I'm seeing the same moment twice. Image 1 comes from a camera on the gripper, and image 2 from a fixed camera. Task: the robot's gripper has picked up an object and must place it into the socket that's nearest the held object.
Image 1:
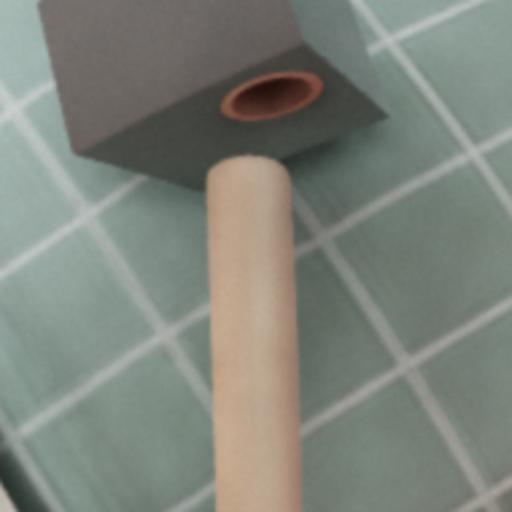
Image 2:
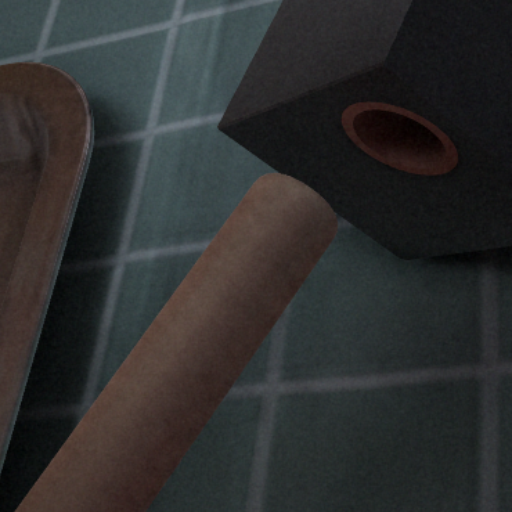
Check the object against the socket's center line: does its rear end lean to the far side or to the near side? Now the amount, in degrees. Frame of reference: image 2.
7 degrees to the far side

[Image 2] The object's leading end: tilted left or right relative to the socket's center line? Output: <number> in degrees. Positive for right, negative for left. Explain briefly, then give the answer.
Leading end at [305, 194]
30 mm back along its center line: [197, 347]
If it were straight, that would be at [228, 360]
The difference has a component of 34.6 px left
At about 6.59 px/mm, that's 34.6 / 6.59 = 5.3 mm
Its rear end leans asin(5.3 / 30) = 10° that way, so its leading end points right
Final answer: 10

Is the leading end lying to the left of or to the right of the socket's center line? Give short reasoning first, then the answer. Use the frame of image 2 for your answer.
Leading end at [305, 194], socket at [399, 140]
Gap along the axis ≈ 15.6 mm
Pushed straight in, it lands at [341, 116]
Its miss has a component of 62.0 px left
Scale that way ≈ 5.97 px/mm
Offset = 62.0 / 5.97 = 10.4 mm
Final answer: Left
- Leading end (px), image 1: [247, 165]
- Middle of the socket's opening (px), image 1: [272, 97]
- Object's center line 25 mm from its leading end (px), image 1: [252, 291]
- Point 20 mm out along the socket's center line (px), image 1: [298, 184]
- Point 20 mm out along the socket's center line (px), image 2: [355, 241]
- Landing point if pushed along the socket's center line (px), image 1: [227, 95]
